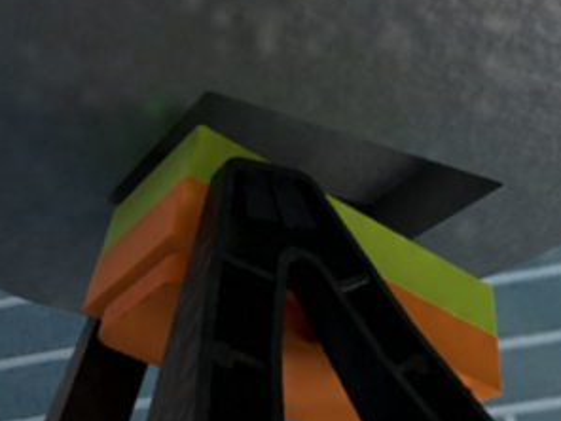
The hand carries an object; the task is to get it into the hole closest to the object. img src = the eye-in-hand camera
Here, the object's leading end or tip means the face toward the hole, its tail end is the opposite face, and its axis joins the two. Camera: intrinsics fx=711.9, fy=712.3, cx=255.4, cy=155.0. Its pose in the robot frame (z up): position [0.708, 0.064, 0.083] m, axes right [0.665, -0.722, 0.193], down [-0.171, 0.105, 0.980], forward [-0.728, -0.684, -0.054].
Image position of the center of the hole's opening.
x=313, y=192
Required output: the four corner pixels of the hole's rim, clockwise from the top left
x=206, y=89, x=505, y=184, x=381, y=257, x=103, y=202
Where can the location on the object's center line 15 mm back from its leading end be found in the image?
x=296, y=325
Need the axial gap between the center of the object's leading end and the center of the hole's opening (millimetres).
11.2
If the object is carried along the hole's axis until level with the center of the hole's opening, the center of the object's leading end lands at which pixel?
x=295, y=195
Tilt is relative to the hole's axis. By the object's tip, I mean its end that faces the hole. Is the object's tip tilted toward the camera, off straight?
No.
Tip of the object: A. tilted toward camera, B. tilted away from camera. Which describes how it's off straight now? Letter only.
B
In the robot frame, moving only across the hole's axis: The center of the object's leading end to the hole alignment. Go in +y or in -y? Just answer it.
-y
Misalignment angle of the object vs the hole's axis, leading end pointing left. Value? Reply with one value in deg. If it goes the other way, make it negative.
-13
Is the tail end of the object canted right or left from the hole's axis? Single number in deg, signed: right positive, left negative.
-13
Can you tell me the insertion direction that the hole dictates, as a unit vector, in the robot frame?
[-0.32, -0.37, -0.87]
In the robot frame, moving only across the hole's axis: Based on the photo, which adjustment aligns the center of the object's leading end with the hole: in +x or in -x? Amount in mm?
2.3 mm +x
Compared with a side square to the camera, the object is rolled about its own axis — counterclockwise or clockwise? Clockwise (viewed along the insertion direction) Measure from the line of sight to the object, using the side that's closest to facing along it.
clockwise
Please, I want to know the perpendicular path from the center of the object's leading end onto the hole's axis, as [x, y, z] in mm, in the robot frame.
[2.3, -2.4, 0.2]
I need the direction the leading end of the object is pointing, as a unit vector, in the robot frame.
[-0.26, -0.62, -0.74]
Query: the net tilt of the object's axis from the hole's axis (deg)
17
